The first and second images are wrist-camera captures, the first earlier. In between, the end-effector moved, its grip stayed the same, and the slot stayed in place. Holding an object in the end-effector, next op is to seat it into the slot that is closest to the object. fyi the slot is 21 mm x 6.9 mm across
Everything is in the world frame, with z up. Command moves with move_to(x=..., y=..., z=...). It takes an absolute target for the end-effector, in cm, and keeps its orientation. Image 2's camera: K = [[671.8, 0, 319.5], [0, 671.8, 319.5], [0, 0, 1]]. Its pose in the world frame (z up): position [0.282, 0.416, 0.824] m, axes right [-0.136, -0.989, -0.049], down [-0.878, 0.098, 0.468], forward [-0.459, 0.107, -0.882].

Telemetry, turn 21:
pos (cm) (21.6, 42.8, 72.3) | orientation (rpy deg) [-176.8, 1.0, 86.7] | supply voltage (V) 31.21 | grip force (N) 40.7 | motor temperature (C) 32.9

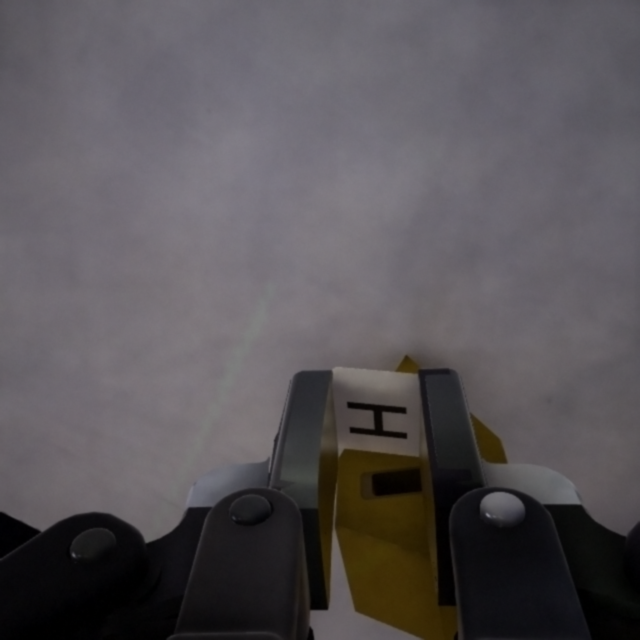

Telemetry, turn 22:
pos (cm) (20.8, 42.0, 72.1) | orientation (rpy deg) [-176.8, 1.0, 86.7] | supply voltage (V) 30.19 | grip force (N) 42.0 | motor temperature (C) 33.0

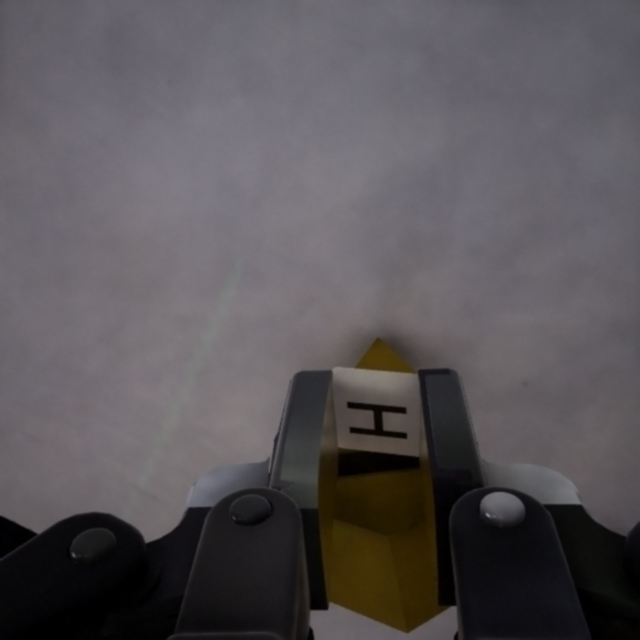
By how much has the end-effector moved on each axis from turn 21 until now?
(-0.8, -0.8, -0.2)
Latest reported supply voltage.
30.19 V
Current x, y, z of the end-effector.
(20.8, 42.0, 72.1)
